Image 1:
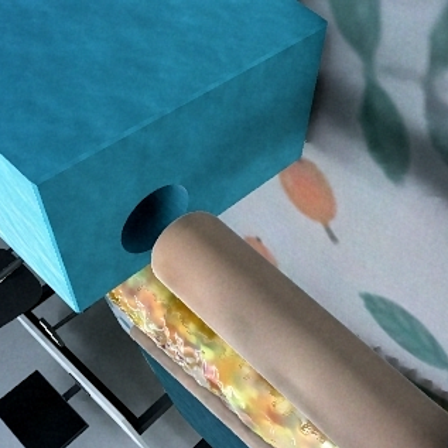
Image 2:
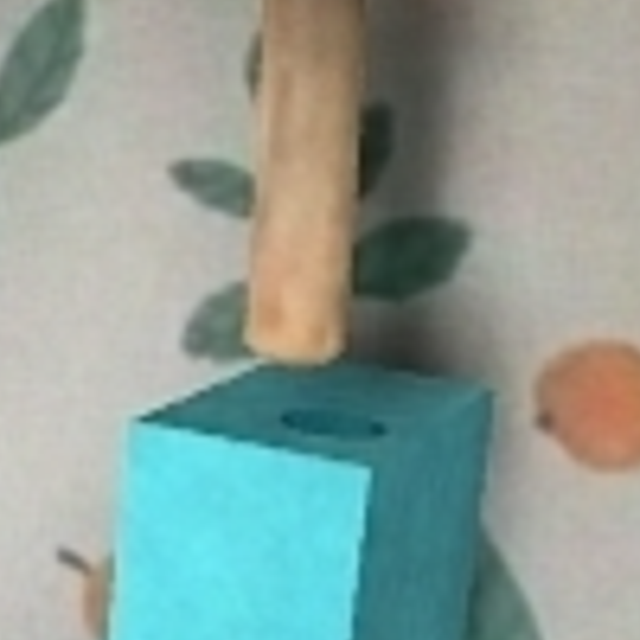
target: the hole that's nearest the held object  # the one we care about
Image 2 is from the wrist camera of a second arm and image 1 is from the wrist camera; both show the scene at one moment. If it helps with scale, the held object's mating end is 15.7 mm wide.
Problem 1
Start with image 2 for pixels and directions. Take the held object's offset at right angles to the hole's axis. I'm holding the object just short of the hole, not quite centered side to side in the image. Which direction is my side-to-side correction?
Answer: Rightward.
